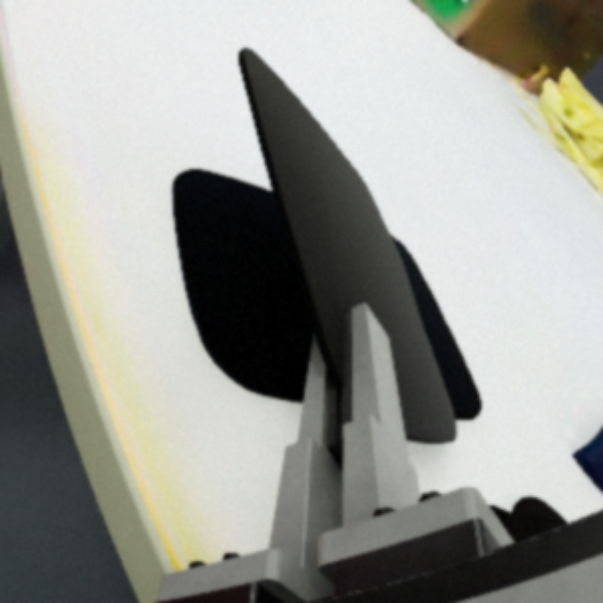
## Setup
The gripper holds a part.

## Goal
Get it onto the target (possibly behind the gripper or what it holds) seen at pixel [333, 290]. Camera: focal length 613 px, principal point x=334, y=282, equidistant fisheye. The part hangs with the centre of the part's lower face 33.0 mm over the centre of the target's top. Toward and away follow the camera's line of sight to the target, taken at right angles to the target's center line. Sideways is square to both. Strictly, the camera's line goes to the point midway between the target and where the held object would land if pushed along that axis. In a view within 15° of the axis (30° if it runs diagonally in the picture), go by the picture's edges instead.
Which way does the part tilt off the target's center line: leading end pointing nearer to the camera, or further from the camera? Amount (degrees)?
nearer, 13°
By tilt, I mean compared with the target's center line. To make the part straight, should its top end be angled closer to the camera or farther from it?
It should be angled closer to the camera.
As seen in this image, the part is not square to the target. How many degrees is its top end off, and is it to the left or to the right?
22 degrees, to the right
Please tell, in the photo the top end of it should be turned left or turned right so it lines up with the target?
left
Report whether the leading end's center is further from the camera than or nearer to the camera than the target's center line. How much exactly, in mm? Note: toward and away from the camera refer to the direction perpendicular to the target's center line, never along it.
nearer, 27 mm
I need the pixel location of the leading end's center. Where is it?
x=358, y=258
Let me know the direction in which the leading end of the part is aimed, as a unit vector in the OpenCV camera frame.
[-0.86, 0.42, 0.29]
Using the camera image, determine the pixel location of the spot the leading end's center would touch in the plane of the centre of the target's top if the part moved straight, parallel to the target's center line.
x=306, y=318
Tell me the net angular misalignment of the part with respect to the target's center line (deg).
26°
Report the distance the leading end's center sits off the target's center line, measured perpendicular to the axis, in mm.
27 mm
